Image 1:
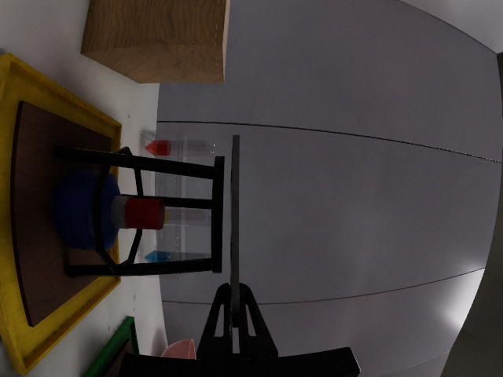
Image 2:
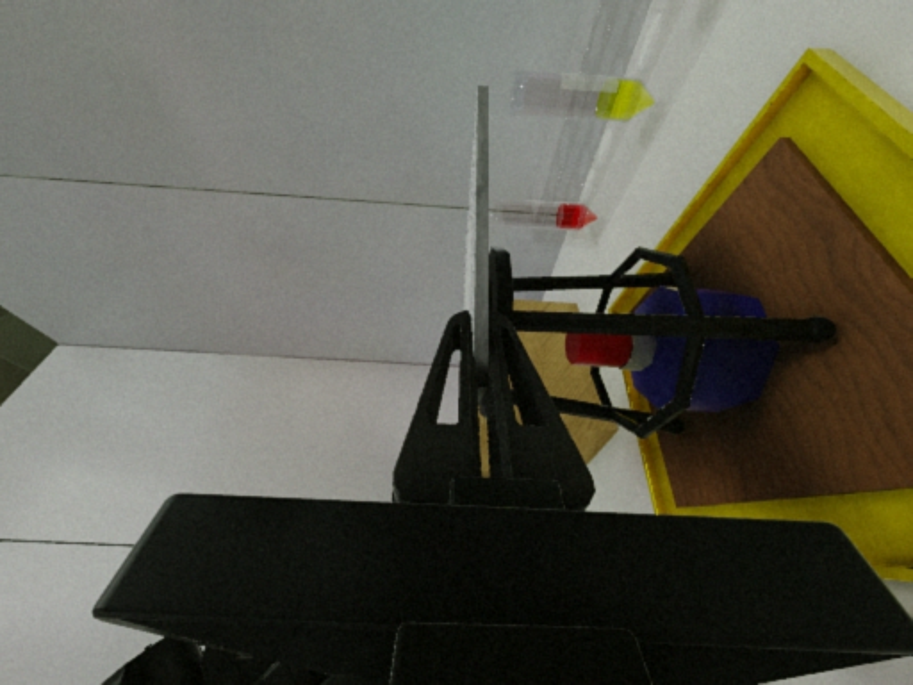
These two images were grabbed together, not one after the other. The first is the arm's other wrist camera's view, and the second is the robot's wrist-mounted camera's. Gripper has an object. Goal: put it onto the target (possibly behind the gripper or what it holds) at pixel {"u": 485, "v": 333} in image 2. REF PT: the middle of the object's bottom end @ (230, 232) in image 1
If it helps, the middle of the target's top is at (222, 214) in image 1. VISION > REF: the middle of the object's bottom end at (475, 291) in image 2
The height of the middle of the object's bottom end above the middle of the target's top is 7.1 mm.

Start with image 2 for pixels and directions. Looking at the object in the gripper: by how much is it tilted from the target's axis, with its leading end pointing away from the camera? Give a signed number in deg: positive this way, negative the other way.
-0.2
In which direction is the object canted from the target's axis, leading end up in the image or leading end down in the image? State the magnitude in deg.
1.4° up
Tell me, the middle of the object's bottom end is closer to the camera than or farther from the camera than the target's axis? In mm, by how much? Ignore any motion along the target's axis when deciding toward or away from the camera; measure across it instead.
6 mm closer
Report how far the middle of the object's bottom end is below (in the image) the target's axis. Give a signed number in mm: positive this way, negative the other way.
-23
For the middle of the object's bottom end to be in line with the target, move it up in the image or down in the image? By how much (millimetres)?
23 mm down
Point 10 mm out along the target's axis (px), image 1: (235, 214)
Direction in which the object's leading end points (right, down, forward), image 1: [-1.00, -0.01, -0.09]
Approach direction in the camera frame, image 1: [-0.99, -0.03, -0.11]
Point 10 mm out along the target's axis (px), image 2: (467, 332)
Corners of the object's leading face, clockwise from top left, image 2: (488, 85), (488, 387), (467, 419), (470, 254)
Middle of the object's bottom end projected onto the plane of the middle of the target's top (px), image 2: (488, 292)
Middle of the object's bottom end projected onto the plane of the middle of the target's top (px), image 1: (222, 232)
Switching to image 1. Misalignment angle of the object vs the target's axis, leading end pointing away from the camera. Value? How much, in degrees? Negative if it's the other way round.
1.2
